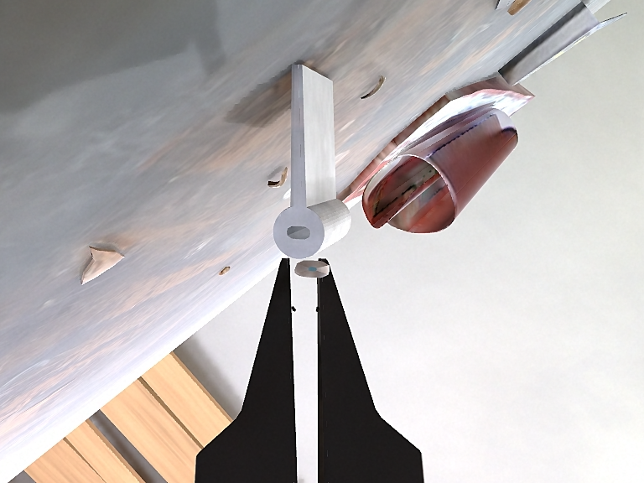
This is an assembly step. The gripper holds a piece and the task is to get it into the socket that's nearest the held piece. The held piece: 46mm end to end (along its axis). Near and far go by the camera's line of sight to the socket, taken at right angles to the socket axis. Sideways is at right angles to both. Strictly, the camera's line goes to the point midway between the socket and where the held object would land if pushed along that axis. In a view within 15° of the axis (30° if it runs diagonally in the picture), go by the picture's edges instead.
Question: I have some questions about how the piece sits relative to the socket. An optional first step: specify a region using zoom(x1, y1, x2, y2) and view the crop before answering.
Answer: zoom(160, 150, 390, 380)
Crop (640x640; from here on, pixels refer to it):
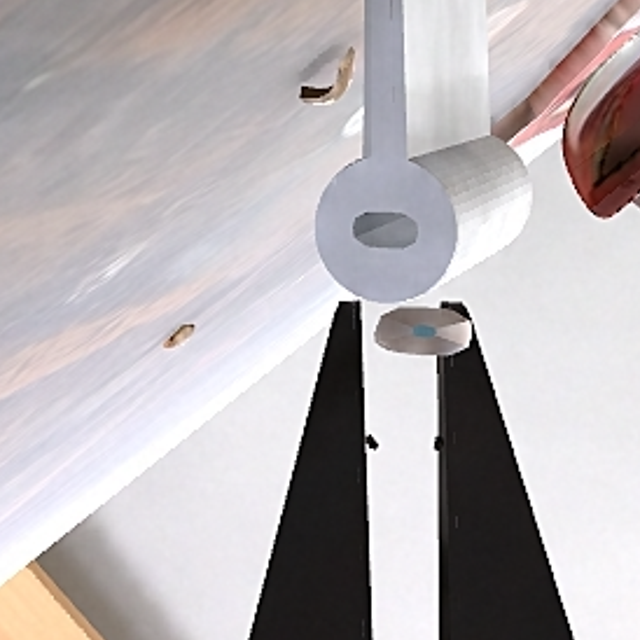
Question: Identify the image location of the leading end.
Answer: [406, 336]
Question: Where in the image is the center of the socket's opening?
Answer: [385, 230]
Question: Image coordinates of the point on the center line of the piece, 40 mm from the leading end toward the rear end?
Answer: [419, 329]
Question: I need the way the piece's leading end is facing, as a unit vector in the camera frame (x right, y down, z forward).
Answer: [-0.04, 0.05, 1.00]
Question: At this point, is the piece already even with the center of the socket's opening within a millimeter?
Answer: no
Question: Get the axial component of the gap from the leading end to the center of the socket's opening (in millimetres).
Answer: 22.7 mm
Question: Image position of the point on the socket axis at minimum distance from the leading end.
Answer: [300, 265]
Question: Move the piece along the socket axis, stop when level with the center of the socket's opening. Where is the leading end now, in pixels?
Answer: [475, 289]
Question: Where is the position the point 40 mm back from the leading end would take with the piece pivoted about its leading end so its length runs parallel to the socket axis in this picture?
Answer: [199, 475]
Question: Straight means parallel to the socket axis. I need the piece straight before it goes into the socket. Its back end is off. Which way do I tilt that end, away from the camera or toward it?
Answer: Away from the camera.
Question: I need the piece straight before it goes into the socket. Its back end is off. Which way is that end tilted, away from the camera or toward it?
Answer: Toward the camera.
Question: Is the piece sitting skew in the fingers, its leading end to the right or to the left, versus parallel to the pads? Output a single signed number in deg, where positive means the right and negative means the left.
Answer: 1
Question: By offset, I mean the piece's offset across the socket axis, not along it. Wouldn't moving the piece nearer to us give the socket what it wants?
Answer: No
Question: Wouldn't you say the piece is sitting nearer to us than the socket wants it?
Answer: Yes
